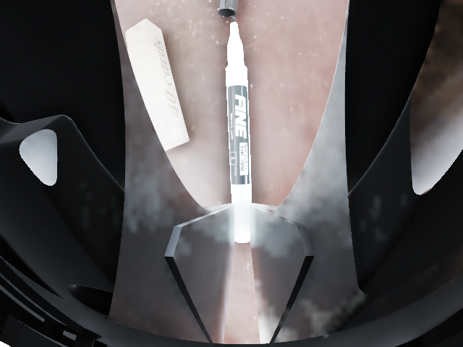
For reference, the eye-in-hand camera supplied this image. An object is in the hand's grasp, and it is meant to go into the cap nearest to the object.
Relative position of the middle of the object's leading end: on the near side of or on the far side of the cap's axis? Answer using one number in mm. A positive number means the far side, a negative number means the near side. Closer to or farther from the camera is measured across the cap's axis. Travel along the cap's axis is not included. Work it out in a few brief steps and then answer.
Leading end at (233, 16), cap at (226, 12)
Gap along the axis ≈ 2.3 mm
Pushed straight in, it lands at (233, 13)
Its miss has a component of 0.3 px to the near side
Scale that way ≈ 0.87 px/mm
Offset = 0.3 / 0.87 = 0.3 mm
So: -0.3

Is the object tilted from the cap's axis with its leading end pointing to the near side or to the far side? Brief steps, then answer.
If it were straight, the object would be seen about 59° from end-on
It's seen about 55° from end-on
Its rear end leans 59 - 55 = 4° to the near side, so its leading end points to the far side
So: far side

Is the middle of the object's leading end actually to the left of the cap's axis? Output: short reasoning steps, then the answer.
Leading end at (233, 16), cap at (226, 12)
Gap along the axis ≈ 2.3 mm
Pushed straight in, it lands at (233, 13)
Its miss has a component of 7.0 px right
Scale that way ≈ 1.78 px/mm
Offset = 7.0 / 1.78 = 3.9 mm
So: no

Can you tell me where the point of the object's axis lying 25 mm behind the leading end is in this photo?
(235, 53)

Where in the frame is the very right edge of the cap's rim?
(234, 13)

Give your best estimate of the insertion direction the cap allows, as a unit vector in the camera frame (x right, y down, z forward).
[0.09, -0.99, -0.12]

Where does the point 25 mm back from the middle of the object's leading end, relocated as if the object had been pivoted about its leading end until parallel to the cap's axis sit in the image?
(229, 55)

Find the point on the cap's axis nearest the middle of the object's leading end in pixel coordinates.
(226, 16)
